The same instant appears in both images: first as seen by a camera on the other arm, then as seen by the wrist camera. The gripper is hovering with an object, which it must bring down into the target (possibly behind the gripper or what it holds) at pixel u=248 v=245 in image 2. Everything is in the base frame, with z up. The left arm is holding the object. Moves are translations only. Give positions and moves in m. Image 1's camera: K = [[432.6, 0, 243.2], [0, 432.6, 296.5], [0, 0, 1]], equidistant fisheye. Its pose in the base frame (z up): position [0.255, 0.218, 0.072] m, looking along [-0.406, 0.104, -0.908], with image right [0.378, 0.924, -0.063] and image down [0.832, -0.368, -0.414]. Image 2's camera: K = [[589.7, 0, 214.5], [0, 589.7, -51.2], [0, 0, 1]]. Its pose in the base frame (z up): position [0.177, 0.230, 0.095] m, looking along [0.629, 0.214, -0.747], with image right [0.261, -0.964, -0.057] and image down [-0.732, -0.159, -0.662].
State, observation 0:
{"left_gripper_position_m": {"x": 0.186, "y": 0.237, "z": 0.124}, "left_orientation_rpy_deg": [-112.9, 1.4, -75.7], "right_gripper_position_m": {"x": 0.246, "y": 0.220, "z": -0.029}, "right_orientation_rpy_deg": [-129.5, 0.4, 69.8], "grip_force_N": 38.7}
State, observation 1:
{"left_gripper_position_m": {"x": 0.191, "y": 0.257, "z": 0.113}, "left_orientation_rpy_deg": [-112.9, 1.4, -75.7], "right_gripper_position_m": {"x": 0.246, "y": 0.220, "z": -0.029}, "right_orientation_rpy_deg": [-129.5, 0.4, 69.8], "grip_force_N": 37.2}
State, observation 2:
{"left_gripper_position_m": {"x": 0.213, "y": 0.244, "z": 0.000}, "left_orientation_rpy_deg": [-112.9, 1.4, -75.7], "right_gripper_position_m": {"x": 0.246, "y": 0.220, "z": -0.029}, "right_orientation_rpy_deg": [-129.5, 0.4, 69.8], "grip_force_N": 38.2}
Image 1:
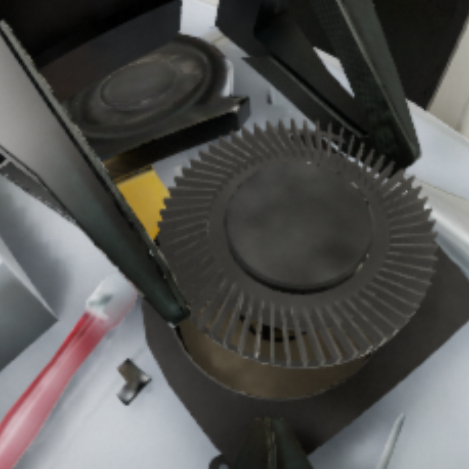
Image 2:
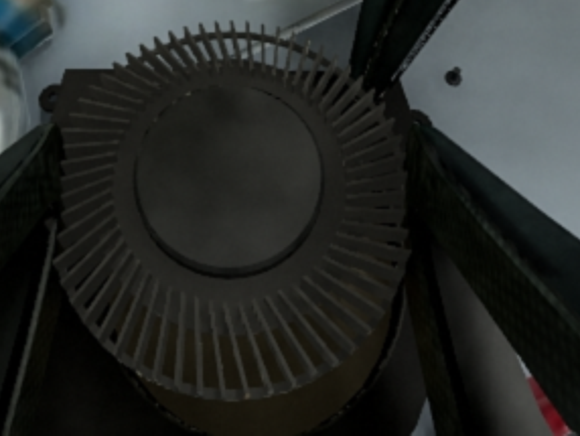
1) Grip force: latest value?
38.2 N
